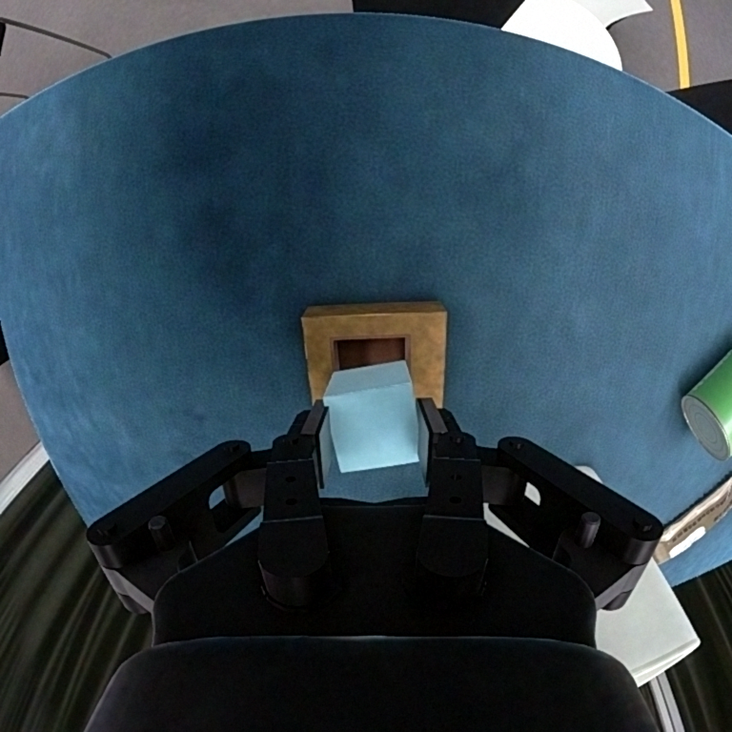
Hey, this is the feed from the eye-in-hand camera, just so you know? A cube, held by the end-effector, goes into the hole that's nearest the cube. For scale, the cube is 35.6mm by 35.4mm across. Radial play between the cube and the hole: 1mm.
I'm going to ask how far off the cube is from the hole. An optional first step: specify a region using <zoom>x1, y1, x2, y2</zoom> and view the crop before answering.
<zoom>280, 310, 460, 490</zoom>
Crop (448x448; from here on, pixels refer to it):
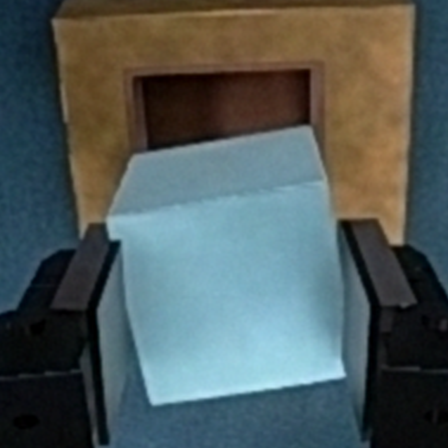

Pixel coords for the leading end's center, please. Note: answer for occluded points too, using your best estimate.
(236, 223)

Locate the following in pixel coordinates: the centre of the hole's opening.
(227, 154)

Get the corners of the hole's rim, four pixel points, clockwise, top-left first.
(131, 75), (316, 68), (316, 227), (146, 232)

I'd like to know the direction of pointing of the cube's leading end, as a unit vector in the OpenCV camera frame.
[0.03, -0.26, 0.97]

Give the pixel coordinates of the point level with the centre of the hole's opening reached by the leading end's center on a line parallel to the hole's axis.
(235, 188)

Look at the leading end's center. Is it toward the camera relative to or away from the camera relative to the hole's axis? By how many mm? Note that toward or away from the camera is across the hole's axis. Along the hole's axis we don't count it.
8 mm away

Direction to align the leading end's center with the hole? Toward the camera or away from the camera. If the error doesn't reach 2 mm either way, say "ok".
Toward

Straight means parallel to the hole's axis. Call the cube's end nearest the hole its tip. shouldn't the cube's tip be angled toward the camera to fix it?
yes

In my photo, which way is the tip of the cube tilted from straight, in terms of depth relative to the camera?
Away from the camera

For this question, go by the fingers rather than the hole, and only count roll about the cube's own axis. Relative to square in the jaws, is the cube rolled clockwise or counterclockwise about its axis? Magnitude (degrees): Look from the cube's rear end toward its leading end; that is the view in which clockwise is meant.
9° counterclockwise

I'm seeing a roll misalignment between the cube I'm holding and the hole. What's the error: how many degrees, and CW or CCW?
8° CCW

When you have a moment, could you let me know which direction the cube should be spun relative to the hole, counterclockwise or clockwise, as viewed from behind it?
Clockwise

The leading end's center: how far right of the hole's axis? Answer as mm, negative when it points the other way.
2

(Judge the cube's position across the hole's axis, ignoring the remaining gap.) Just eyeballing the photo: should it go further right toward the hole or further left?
It should go further left.
